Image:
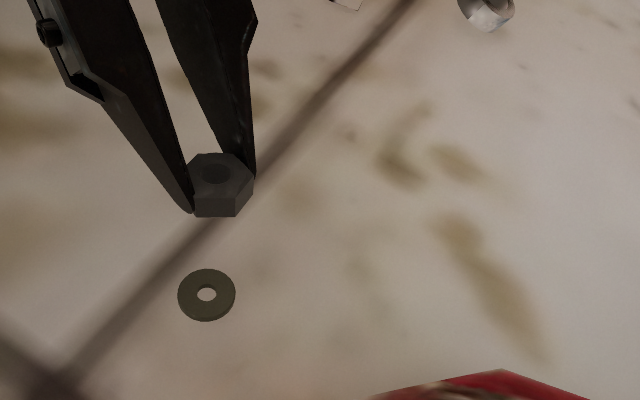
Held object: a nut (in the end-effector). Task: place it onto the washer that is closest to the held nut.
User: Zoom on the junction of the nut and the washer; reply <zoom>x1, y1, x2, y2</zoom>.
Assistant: <zoom>90, 140, 340, 390</zoom>
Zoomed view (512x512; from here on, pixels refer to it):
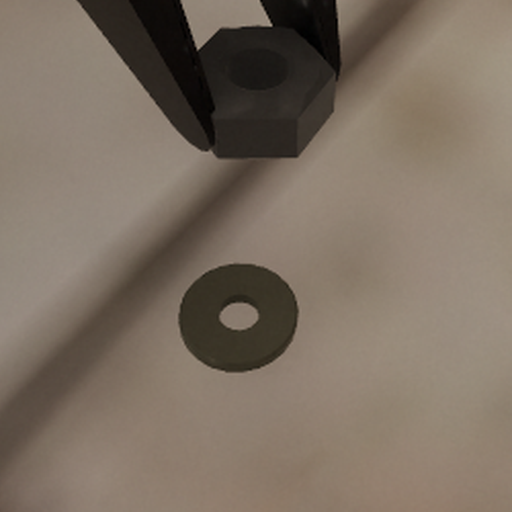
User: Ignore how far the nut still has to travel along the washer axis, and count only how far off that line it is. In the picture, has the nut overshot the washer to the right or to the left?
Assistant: It has overshot to the right.
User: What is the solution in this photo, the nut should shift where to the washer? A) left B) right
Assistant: A
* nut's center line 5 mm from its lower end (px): (258, 85)
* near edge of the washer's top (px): (237, 366)
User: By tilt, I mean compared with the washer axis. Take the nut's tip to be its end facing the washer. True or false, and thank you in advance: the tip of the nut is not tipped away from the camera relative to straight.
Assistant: True
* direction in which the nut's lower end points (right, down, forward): [-0.12, 0.70, 0.70]
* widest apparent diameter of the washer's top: 120 px
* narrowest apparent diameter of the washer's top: 103 px
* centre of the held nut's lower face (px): (259, 116)
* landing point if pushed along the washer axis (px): (253, 267)
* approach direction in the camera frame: [-0.18, 0.63, 0.76]
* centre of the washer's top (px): (239, 311)
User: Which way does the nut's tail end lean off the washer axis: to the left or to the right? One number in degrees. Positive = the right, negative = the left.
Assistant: -3
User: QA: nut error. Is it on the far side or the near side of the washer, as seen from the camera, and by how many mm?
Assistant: Far side, 7.0 mm
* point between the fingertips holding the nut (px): (270, 124)
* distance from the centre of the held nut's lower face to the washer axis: 7.1 mm
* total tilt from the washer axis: 6 degrees
